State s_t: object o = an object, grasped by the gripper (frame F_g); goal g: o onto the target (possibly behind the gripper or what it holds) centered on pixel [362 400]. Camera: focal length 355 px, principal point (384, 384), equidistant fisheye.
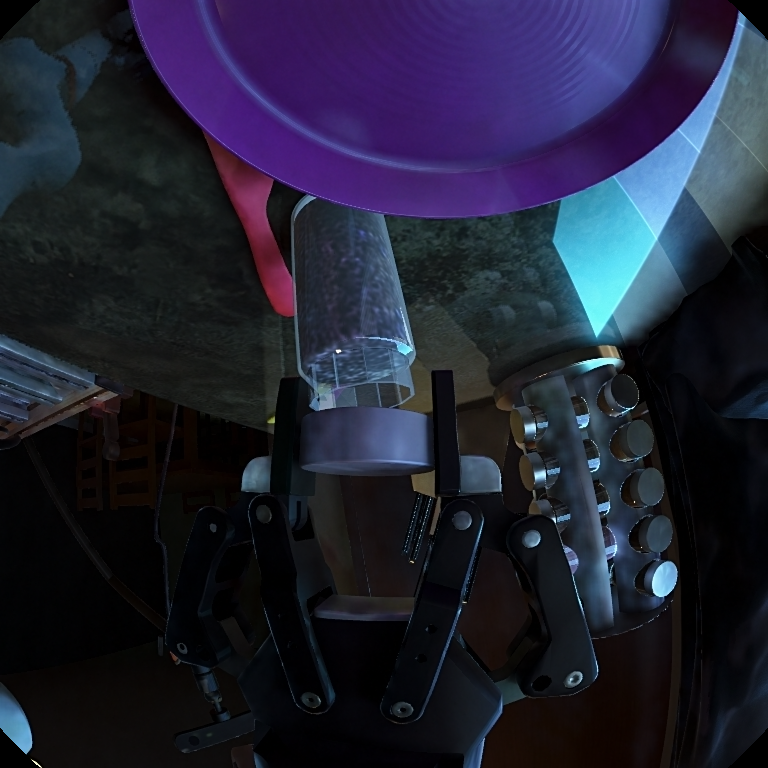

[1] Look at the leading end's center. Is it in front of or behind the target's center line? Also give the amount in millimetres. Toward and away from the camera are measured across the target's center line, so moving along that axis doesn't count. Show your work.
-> Leading end at (368, 424), target at (362, 400)
Gap along the axis ≈ 9.6 mm
Pushed straight on, it lands at (364, 396)
Its miss has a component of 4.3 px toward the viewer
Scale that way ≈ 0.88 px/mm
Offset = 4.3 / 0.88 = 4.9 mm
So: in front, 4.9 mm
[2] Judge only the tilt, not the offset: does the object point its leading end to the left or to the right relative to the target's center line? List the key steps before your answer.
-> Leading end at (368, 424)
10 mm back along its center line: (367, 455)
If it were straight, that would be at (373, 454)
The difference has a component of 5.4 px to the left
At about 3.17 px/mm, that's 5.4 / 3.17 = 1.7 mm
Its rear end leans asin(1.7 / 10) = 10° that way, so its leading end points to the right
So: right
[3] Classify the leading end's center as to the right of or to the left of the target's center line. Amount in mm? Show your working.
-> Leading end at (368, 424), target at (362, 400)
Gap along the axis ≈ 9.6 mm
Pushed straight on, it lands at (364, 396)
Its miss has a component of 2.2 px to the right
Scale that way ≈ 2.97 px/mm
Offset = 2.2 / 2.97 = 0.7 mm
So: right, 0.7 mm
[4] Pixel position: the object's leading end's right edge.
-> (434, 424)
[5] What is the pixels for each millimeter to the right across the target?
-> 2.9
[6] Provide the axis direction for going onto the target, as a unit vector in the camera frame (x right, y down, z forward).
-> [-0.16, -0.93, 0.33]
